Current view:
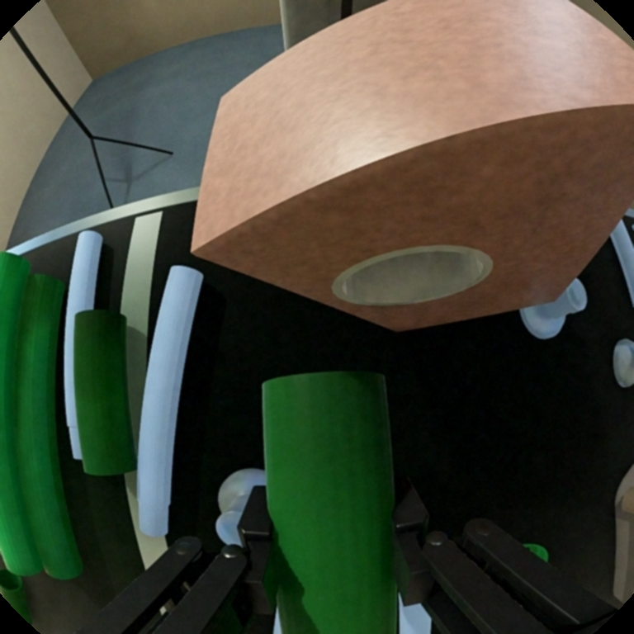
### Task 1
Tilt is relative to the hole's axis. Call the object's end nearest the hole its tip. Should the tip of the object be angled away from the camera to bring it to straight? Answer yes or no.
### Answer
no
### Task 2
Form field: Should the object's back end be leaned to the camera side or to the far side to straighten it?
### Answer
The back end should be leaned 8.3° to the far side.
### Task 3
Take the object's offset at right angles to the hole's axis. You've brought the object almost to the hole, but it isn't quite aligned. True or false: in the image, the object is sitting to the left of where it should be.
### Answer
True
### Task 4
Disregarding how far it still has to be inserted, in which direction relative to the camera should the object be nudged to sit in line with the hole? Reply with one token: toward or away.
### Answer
toward
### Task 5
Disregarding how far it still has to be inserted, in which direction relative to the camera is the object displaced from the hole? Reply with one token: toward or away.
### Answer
away
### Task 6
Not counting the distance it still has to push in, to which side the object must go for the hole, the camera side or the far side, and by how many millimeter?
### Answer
To the camera side, 5.4 mm.
